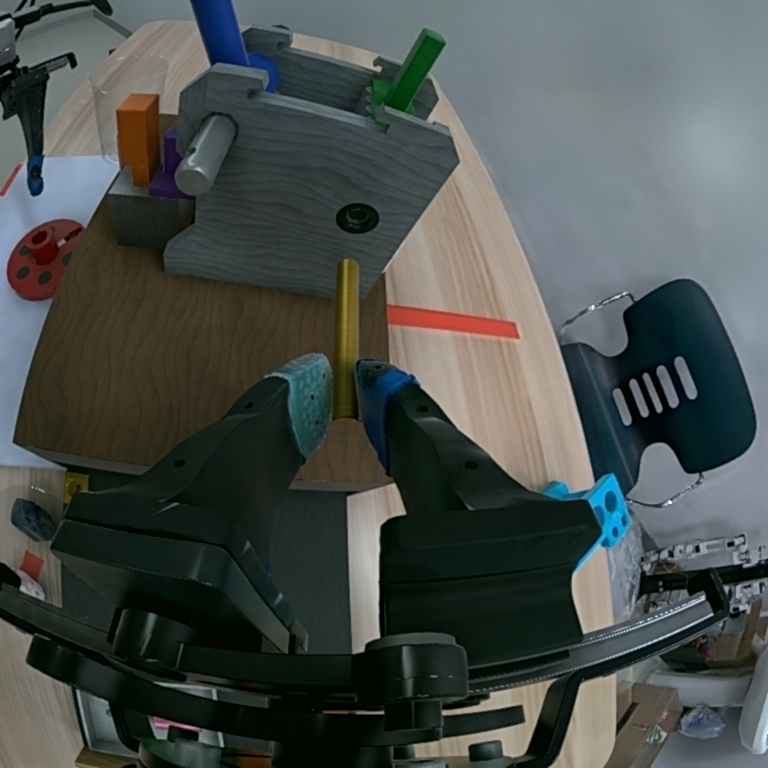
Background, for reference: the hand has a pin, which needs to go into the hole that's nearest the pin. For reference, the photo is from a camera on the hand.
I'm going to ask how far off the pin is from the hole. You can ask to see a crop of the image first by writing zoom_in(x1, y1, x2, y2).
zoom_in(280, 200, 450, 370)
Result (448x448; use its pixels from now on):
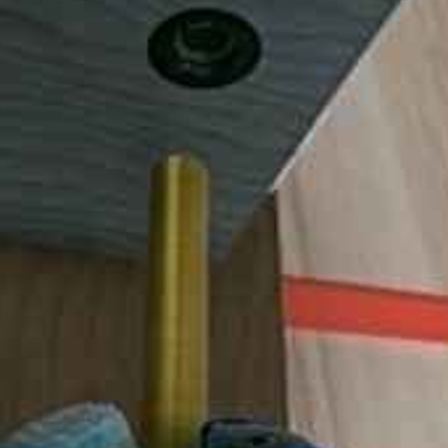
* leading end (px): [178, 171]
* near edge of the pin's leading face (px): [179, 153]
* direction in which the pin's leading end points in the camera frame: [-0.03, -0.93, 0.38]
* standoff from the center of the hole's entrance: 25.8 mm
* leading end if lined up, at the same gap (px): [200, 173]
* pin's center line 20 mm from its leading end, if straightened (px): [173, 289]
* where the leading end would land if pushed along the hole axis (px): [185, 48]
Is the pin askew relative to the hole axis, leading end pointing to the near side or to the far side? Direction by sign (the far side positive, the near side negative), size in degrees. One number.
0
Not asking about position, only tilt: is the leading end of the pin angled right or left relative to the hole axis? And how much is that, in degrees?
1° left
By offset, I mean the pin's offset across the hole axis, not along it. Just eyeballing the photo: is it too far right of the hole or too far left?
It's too far left.
